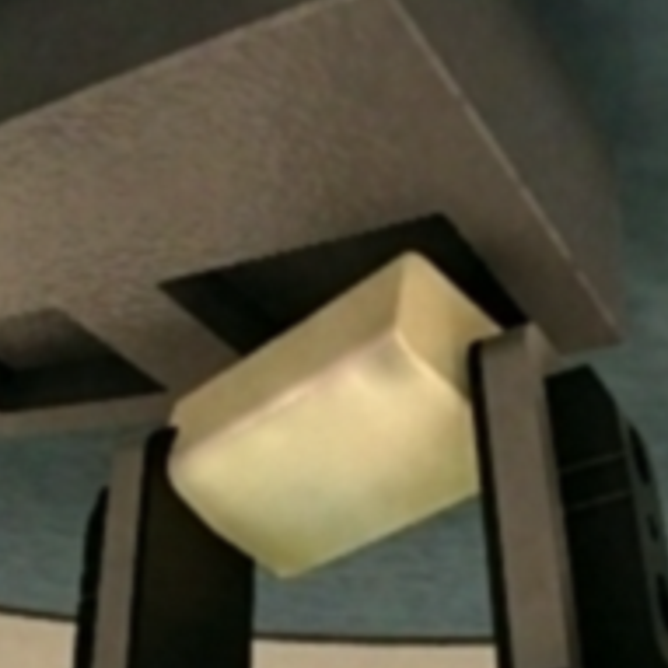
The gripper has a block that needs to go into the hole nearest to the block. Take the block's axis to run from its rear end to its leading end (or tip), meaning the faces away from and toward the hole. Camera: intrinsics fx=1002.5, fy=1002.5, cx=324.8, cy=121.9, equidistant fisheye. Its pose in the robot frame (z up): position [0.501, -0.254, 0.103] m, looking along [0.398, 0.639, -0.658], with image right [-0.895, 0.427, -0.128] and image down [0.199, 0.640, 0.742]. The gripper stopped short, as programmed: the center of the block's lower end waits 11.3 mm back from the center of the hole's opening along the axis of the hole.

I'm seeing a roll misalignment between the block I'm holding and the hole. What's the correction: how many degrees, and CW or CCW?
16° CW
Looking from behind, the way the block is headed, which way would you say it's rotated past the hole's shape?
Counterclockwise.
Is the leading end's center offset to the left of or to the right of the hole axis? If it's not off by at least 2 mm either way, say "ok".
right
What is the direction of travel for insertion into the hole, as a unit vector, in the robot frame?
[0.00, 0.00, -1.00]
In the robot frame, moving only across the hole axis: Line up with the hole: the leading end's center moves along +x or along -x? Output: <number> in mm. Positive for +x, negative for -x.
3
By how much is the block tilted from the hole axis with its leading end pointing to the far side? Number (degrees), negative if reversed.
18
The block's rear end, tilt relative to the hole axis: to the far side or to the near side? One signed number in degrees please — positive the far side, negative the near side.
-18
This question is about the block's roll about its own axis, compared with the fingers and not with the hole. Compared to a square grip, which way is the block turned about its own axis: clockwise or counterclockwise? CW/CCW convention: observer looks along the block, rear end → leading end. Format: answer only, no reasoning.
counterclockwise
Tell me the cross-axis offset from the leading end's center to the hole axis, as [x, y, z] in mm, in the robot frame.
[2.8, -0.7, 0.0]
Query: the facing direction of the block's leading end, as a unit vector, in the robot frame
[0.10, 0.29, -0.95]
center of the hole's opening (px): (342, 307)
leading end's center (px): (354, 383)
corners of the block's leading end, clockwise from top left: (181, 393), (410, 242), (543, 365), (310, 490)
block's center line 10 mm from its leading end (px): (343, 441)
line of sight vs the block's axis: 46°
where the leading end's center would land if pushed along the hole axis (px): (363, 307)
